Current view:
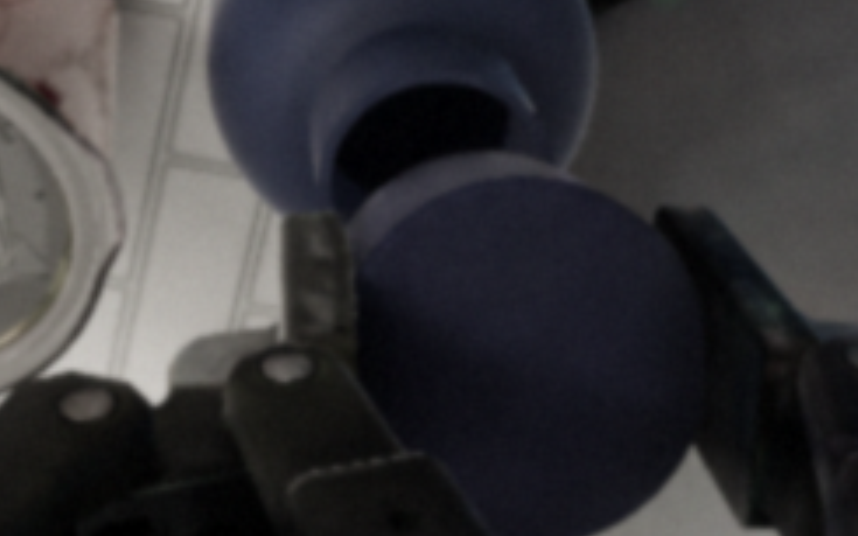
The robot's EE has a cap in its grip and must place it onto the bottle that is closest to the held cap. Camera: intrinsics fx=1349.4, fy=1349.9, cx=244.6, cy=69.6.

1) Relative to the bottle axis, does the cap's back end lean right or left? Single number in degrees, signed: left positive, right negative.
-5

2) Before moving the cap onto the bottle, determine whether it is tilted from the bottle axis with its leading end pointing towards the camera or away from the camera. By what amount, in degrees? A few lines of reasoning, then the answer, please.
Leading end at (481, 310)
20 mm back along its center line: (511, 349)
If it were straight, that would be at (511, 400)
The difference has a component of 43.2 px towards the camera
At about 7.23 px/mm, that's 43.2 / 7.23 = 6.0 mm
Its back end leans asin(6.0 / 20) = 17° that way, so its leading end points away from the camera
Final answer: away, 17°

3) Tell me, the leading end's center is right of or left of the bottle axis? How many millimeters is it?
right, 0.4 mm

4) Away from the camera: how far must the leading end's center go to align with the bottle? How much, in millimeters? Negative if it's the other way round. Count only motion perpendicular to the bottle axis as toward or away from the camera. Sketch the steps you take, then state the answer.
Leading end at (481, 310), bottle at (435, 180)
Gap along the axis ≈ 34.2 mm
Pushed straight on, it lands at (443, 195)
Its miss has a component of 16.2 px away from the camera
Scale that way ≈ 5.8 px/mm
Offset = 16.2 / 5.8 = 2.8 mm
Final answer: -2.8
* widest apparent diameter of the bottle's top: 240 px
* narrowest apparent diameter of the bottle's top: 211 px
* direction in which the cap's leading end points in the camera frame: [0.00, -0.05, 1.00]
